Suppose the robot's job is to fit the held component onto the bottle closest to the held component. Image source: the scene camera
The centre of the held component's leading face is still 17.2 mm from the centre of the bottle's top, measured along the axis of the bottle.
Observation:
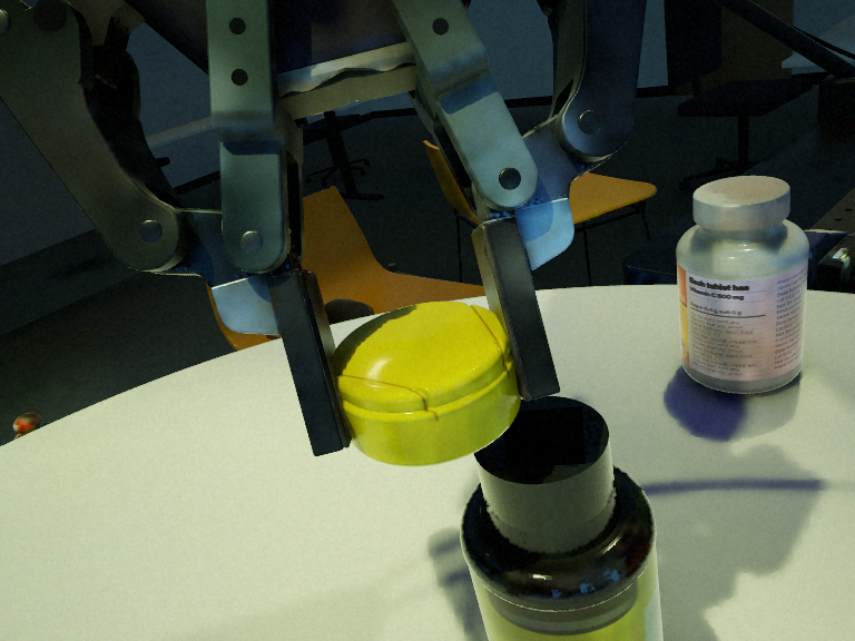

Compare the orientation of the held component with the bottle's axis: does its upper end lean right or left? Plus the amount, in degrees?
Right, 1 degree
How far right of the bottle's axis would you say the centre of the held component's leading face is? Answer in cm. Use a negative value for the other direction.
-2.26
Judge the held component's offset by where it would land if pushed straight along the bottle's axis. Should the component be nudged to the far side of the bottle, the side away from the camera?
Yes
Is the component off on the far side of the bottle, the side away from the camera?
No
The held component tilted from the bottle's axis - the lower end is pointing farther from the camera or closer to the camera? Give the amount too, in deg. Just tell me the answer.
0 degrees
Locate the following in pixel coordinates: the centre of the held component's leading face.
(432, 406)
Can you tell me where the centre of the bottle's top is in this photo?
(538, 436)
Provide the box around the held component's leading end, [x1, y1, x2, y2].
[347, 358, 520, 467]
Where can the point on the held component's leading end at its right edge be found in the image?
(519, 389)
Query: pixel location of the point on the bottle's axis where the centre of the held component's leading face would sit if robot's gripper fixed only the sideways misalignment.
(528, 377)
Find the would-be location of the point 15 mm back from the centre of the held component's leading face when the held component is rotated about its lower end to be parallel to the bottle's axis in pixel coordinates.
(417, 350)
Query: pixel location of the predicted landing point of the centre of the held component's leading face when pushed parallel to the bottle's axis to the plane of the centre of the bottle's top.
(447, 464)
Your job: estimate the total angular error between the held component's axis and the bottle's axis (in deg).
1 degree
